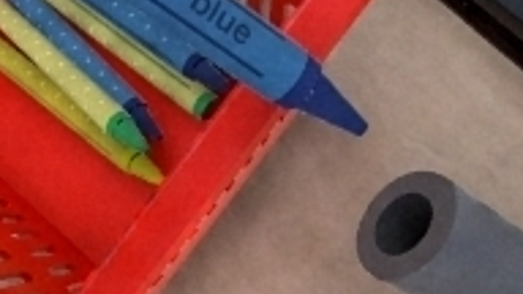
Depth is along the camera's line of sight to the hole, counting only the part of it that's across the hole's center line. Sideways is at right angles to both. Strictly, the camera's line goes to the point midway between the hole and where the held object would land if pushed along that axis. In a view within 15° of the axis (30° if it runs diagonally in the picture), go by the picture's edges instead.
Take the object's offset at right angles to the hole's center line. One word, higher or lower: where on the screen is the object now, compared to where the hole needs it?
higher
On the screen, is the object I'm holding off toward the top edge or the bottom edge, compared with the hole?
top
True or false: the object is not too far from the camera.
False
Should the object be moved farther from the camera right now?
No
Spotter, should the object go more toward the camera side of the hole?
Yes
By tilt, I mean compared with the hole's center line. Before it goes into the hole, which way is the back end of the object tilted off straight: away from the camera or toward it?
The back end is tilted 3° away from the camera.
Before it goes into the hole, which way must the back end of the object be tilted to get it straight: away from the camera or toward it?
The back end must be tilted 3° toward the camera.
